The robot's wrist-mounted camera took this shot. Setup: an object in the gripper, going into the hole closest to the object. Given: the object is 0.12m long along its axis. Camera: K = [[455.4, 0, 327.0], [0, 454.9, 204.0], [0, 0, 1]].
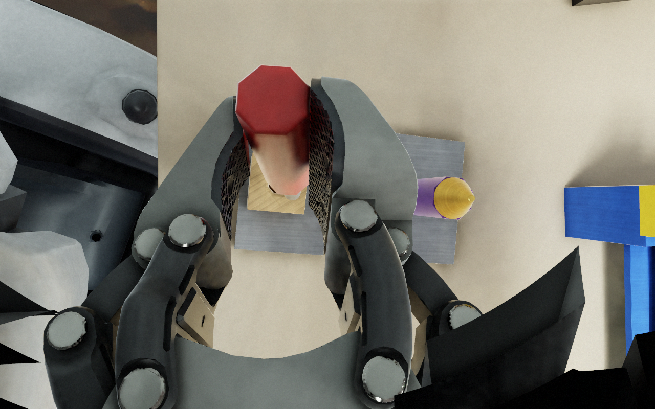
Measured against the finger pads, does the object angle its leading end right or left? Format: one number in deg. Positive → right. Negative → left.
+1
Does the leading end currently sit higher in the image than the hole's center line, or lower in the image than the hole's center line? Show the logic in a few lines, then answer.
Leading end at (292, 192), hole at (278, 183)
Gap along the axis ≈ 11.8 mm
Pushed straight in, it lands at (289, 192)
Its miss has a component of 8.9 px down in the image
Scale that way ≈ 1.9 px/mm
Offset = 8.9 / 1.9 = 4.7 mm
=> Lower
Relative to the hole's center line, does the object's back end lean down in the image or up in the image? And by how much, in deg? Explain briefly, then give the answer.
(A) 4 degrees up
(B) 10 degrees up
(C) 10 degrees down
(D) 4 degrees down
Leading end at (292, 192)
50 mm back along its center line: (287, 168)
If it were straight, that would be at (306, 191)
The difference has a component of 23.2 px up in the image
At about 2.54 px/mm, that's 23.2 / 2.54 = 9.1 mm
Its back end leans asin(9.1 / 50) = 10° that way, so its leading end points down in the image
=> B
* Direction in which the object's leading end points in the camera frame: [-0.04, 0.16, 0.99]
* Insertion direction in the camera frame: [-0.18, -0.02, 0.98]
